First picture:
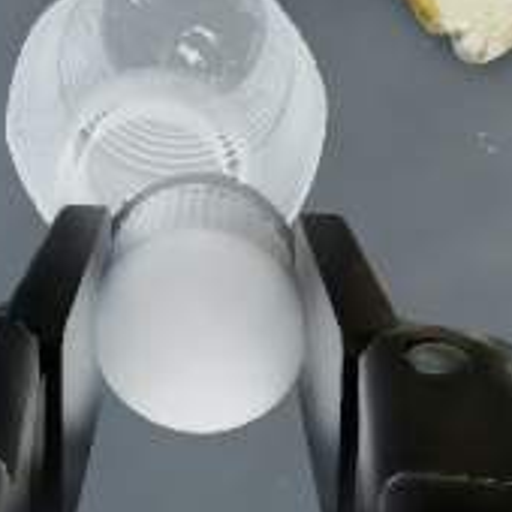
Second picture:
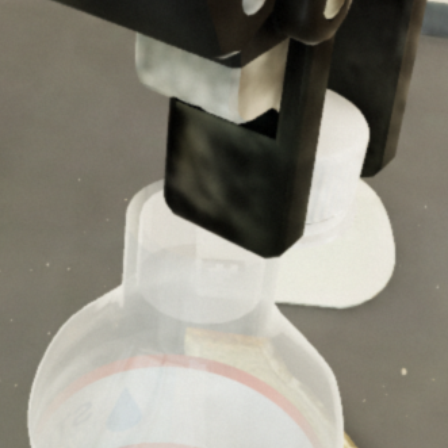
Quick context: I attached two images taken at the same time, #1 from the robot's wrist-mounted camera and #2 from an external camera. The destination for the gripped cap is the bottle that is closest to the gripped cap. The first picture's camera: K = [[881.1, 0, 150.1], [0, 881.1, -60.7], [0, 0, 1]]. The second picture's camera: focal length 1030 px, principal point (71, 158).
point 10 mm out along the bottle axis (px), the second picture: (211, 170)
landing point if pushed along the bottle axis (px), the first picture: (199, 255)
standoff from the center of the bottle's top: 4.7 mm
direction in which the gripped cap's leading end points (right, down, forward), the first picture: [0.06, -0.08, 0.99]
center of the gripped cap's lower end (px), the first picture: (199, 269)
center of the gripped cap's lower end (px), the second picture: (272, 198)

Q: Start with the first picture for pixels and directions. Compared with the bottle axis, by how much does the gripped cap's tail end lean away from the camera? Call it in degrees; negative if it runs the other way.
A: 2

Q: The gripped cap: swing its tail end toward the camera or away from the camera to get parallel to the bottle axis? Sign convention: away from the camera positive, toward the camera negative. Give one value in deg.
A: -2
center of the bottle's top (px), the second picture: (205, 219)
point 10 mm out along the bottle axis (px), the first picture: (145, 222)
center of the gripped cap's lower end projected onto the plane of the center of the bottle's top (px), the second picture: (269, 221)
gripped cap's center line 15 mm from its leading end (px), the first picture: (198, 327)

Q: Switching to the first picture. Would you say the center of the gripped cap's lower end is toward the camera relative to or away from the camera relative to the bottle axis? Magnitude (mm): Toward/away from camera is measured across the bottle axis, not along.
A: away, 7.4 mm

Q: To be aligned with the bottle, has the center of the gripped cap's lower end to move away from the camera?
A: no

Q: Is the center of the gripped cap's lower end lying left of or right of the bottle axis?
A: right

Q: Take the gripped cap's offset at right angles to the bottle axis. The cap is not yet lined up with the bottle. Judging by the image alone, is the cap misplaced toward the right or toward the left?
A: Toward the right
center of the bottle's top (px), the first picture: (149, 196)
